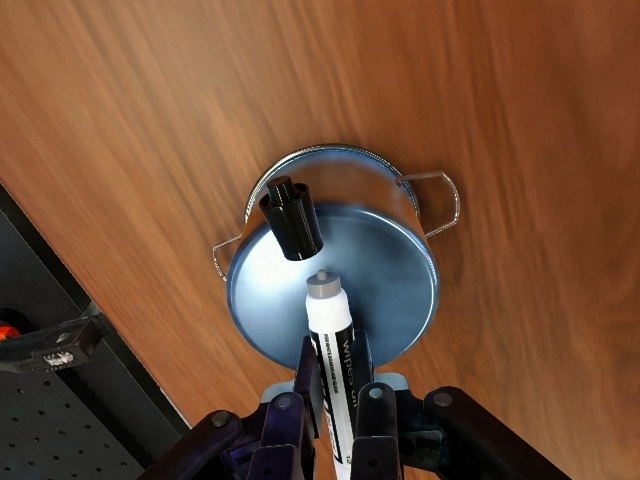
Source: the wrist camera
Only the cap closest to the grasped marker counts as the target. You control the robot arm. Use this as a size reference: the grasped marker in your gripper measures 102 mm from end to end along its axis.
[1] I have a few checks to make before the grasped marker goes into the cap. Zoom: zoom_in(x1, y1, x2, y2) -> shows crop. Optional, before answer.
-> zoom_in(260, 200, 450, 390)
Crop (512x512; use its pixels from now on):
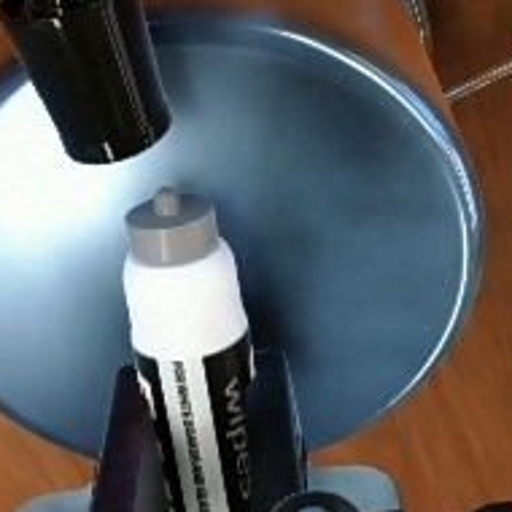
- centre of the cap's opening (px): (118, 133)
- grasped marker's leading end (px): (164, 187)
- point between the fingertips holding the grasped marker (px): (209, 413)
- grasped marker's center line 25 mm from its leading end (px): (191, 342)
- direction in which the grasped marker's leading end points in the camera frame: [-0.16, -0.94, -0.28]
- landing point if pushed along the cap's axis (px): (139, 119)
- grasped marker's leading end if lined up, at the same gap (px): (144, 201)
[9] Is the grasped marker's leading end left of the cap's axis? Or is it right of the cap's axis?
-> right
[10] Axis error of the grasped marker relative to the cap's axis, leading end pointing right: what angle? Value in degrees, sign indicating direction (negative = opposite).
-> 10
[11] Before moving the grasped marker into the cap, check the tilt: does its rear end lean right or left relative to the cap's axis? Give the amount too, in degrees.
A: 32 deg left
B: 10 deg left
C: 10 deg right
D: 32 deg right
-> B
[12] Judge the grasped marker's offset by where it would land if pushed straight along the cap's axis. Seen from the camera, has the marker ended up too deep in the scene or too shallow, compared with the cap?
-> Too deep
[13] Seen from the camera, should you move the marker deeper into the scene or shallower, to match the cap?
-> Shallower
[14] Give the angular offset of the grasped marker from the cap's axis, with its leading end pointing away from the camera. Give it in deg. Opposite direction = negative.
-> 11
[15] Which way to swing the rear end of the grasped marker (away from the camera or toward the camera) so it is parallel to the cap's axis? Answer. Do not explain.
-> away
